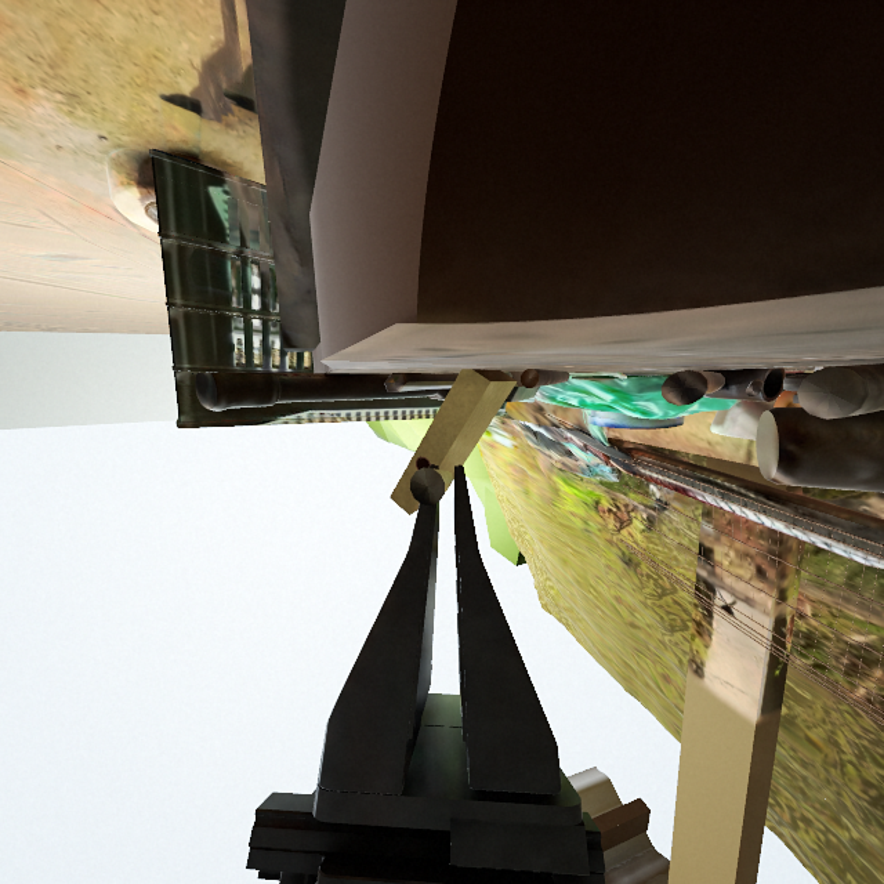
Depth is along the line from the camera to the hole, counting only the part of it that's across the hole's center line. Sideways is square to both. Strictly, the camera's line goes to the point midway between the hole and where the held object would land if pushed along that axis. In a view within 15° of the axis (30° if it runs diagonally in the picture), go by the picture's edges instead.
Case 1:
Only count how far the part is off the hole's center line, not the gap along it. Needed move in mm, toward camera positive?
-9.8 mm
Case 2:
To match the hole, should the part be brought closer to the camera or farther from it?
Farther
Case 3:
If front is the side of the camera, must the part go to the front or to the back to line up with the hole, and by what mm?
To the back, 9.8 mm.
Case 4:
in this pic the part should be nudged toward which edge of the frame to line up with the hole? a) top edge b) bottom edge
a
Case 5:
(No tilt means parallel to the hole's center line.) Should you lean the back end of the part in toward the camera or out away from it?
away
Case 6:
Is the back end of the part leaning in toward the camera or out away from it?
toward
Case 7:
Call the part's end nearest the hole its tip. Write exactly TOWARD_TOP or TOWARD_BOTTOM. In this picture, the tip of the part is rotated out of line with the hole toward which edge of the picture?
TOWARD_BOTTOM
